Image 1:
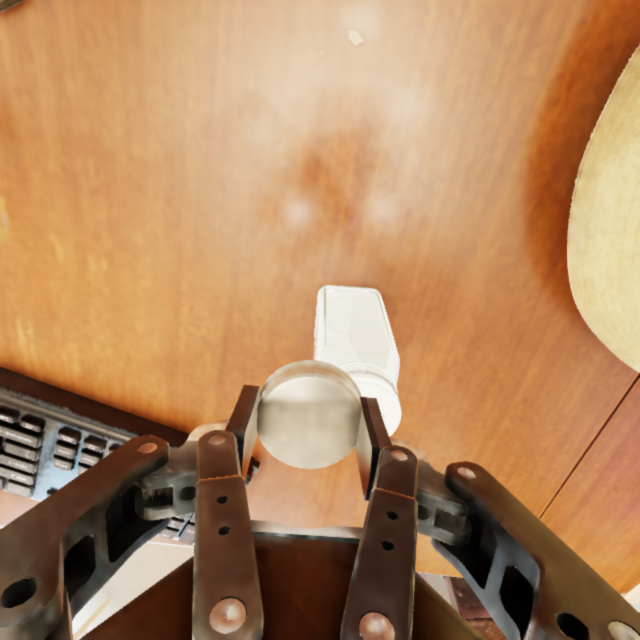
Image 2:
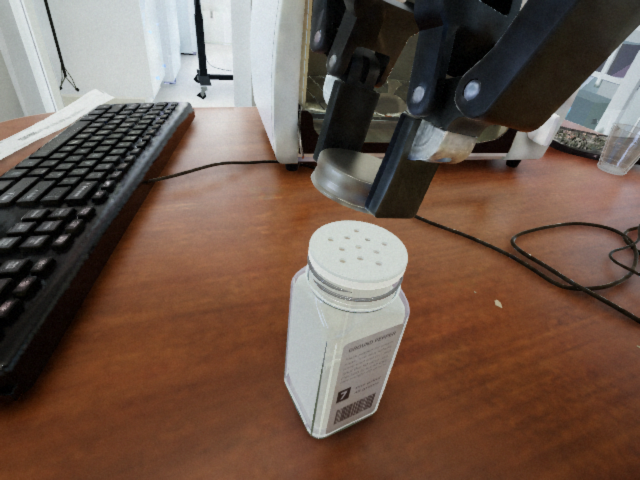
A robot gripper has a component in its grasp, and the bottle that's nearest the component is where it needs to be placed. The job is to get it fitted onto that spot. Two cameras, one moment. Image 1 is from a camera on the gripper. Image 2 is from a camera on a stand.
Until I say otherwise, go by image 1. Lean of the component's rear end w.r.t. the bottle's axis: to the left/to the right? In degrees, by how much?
Right, 1°
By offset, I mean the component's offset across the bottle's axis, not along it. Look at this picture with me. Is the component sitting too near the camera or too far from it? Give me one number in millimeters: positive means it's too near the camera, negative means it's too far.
+15.6 mm
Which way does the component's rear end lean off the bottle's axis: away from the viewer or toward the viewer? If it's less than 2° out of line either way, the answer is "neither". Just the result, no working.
Toward
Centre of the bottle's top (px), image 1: (358, 417)
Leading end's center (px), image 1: (310, 408)
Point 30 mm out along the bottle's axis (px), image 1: (364, 469)
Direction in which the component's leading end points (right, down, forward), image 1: [0.00, -0.28, 0.96]
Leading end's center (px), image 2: (359, 191)
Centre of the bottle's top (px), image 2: (358, 246)
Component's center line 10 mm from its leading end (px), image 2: (366, 170)
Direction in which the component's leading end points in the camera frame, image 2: [-0.28, 0.84, 0.47]
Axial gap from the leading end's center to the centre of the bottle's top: 10.7 mm
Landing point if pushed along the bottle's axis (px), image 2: (355, 212)
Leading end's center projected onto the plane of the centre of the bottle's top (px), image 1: (311, 392)
